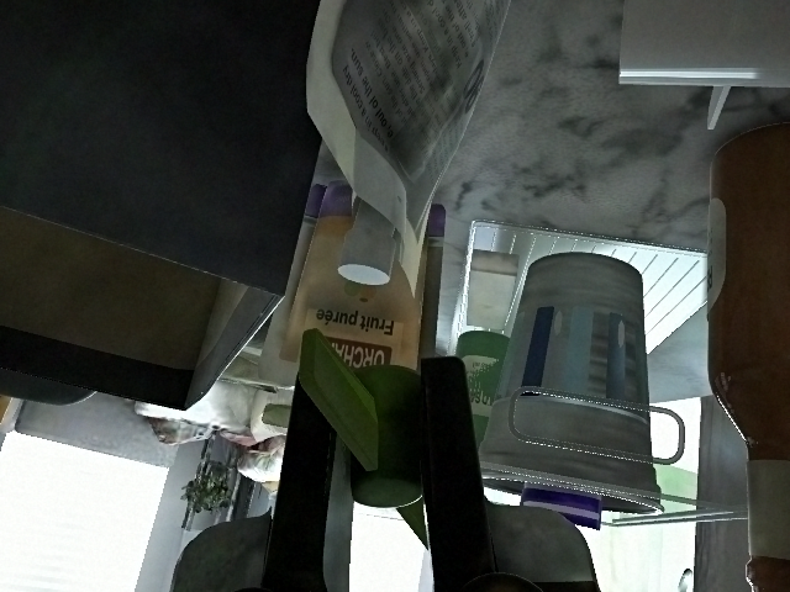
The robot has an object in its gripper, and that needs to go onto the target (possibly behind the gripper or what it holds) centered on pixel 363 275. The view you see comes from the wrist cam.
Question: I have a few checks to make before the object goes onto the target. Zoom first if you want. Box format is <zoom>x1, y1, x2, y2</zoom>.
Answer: <zoom>240, 240, 580, 580</zoom>
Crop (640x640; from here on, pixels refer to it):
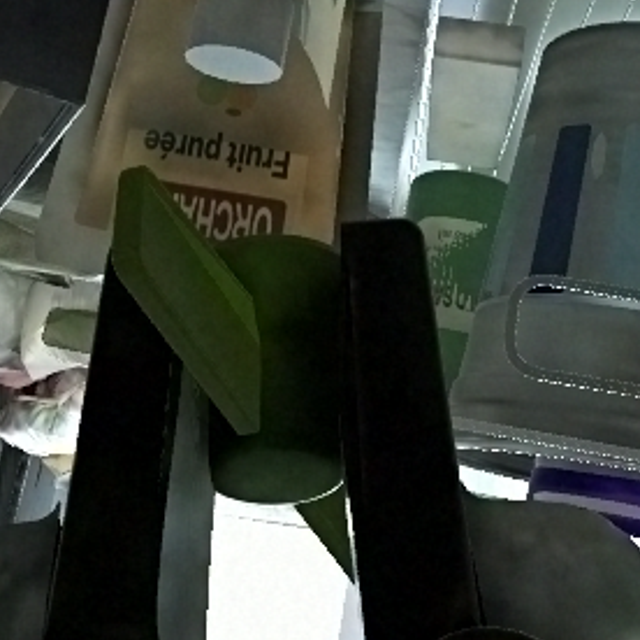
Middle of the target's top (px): (233, 65)
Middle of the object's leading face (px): (270, 272)
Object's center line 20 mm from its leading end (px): (272, 473)
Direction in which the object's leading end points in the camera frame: [-0.02, -0.76, 0.65]
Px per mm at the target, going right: 10.1
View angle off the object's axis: 57 degrees
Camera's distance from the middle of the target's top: 12.7 cm
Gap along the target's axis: 20 mm
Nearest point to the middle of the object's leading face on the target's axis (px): (193, 257)
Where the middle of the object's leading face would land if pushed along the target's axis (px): (306, 80)
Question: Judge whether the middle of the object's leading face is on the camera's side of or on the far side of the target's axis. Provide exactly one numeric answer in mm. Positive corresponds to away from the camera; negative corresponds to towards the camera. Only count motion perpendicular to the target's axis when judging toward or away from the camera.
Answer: 0
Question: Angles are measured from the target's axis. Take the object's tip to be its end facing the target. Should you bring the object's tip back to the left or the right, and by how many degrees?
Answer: The right, 9°
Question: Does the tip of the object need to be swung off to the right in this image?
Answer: Yes.
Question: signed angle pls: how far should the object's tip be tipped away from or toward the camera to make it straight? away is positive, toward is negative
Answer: -22°
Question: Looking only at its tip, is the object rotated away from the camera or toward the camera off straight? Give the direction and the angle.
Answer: Away from the camera, 22°
